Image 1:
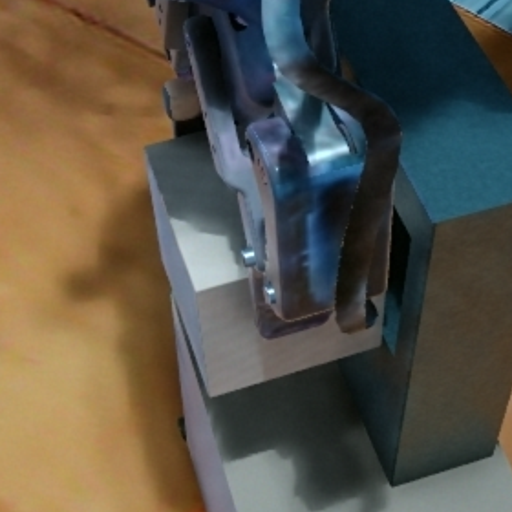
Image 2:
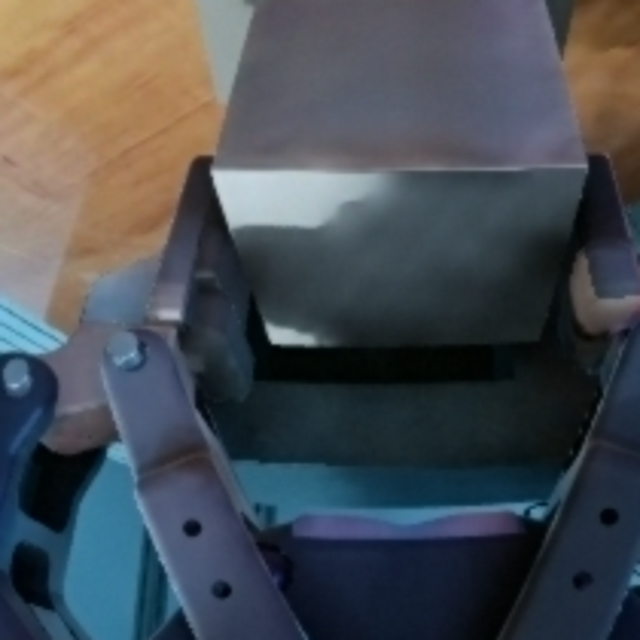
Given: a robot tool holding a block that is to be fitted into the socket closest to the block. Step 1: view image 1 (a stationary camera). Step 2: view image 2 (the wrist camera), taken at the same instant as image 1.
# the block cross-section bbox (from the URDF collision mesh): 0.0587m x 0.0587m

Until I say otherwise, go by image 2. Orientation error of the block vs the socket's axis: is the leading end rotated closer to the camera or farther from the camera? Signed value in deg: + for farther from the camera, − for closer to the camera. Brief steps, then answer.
If it were straight, the block would be seen about 34° from end-on
It's seen about 35° from end-on
Its back end leans 35 - 34 = 1° farther from the camera, so its leading end points closer to the camera
Final answer: -1
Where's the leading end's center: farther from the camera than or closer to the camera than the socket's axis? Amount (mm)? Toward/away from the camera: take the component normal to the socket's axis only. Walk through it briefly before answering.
Image 2: leading end at (404, 238), socket at (373, 265)
Image 1: leading end at (351, 224), socket at (364, 227)
Let g be the gap along the axis, d the offset away from image 2's camera, and s the offset to the right in image 2
s ≈ 7.6 mm
In image 2 it looks 5.7 mm out along the axis: 0.53 g + 0.85 d - 0.04 s = 5.7
In image 1 it looks 3.9 mm out along the axis: 0.96 g + 0.21 d + 0.17 s = 3.9
Solving: g = 1.4 mm, d = 6.2 mm
Final answer: farther, 6.2 mm
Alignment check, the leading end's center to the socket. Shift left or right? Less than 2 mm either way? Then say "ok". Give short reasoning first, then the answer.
Leading end at (404, 238), socket at (373, 265)
Gap along the axis ≈ 1.3 mm
Pushed straight in, it lands at (404, 241)
Its miss has a component of 31.8 px right
Scale that way ≈ 4.18 px/mm
Offset = 31.8 / 4.18 = 7.6 mm
Final answer: left
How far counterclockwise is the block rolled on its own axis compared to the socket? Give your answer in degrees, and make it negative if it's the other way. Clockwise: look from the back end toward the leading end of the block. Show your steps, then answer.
Across its leading end, its midline runs from (283, 238) to (525, 235)
Matched to the socket, that would run from (283, 238) to (524, 235)
So it's rolled about 0°
Final answer: 0
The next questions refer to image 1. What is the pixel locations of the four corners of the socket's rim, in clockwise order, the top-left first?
(335, 92), (411, 238), (393, 357), (327, 218)
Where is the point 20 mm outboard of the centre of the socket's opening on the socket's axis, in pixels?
(304, 242)
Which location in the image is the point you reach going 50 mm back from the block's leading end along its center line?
(203, 266)
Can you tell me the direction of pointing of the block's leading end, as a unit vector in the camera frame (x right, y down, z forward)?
[0.95, -0.26, 0.19]
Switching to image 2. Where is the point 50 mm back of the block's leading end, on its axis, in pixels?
(399, 84)
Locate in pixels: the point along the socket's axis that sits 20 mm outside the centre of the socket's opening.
(369, 216)
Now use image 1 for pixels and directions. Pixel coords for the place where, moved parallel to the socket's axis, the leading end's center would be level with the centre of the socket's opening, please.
(355, 223)
